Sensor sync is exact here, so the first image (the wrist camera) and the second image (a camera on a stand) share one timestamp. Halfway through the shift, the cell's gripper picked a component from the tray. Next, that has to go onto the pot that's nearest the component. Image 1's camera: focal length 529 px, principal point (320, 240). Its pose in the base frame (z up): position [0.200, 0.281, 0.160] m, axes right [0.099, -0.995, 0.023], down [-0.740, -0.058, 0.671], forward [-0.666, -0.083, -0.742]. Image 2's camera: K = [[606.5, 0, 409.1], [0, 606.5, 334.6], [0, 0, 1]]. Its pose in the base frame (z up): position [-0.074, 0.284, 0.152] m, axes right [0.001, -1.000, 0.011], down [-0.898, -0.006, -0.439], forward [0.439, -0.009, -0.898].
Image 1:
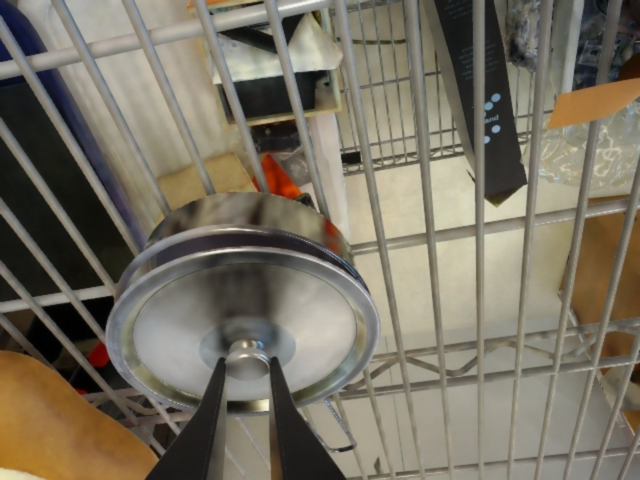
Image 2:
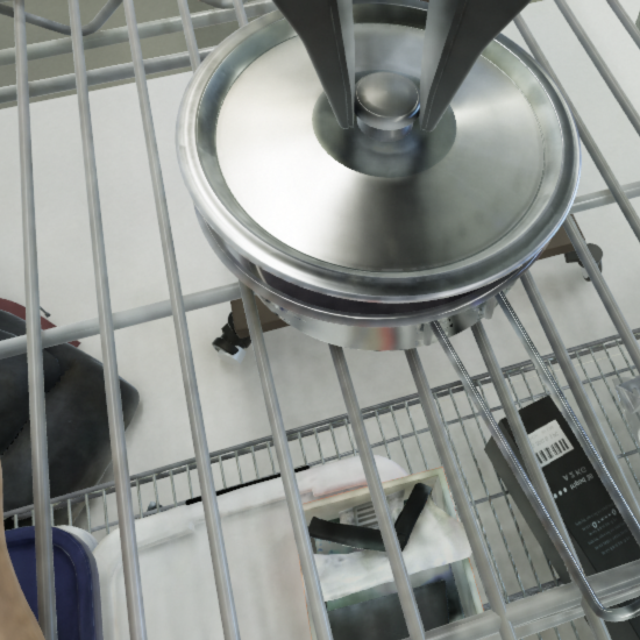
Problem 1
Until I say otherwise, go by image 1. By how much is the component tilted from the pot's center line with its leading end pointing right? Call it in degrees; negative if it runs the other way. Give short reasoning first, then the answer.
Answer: Leading end at (247, 339)
10 mm back along its center line: (248, 361)
If it were straight, that would be at (245, 361)
The difference has a component of 2.4 px right
At about 2.8 px/mm, that's 2.4 / 2.8 = 0.9 mm
Its tail end leans asin(0.9 / 10) = 5° that way, so its leading end points left
So: -5
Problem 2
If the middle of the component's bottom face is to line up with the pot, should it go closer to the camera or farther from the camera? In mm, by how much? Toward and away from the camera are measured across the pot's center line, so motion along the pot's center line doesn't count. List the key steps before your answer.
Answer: Image 1: leading end at (247, 339), pot at (246, 325)
Image 2: leading end at (383, 135), pot at (380, 156)
Let g be the gap along the axis, d the offset away from image 1's camera, and s the offset to the right in image 1
s ≈ 1.1 mm
In image 1 it looks 5.2 mm out along the axis: 0.78 g + 0.62 d = 5.2
In image 2 it looks 4.9 mm out along the axis: 0.68 g - 0.73 d - 0.08 s = 4.9
Solving: g = 7.0 mm, d = -0.4 mm
So: 0.4 mm farther
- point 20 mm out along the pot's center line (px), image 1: (241, 369)
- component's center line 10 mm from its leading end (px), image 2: (386, 104)
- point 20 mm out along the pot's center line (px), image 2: (377, 95)
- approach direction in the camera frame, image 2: [-0.01, 0.44, 0.90]
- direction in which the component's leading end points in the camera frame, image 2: [-0.10, 0.44, 0.89]
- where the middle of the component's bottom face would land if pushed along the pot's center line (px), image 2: (384, 155)
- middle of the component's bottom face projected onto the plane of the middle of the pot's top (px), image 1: (249, 324)
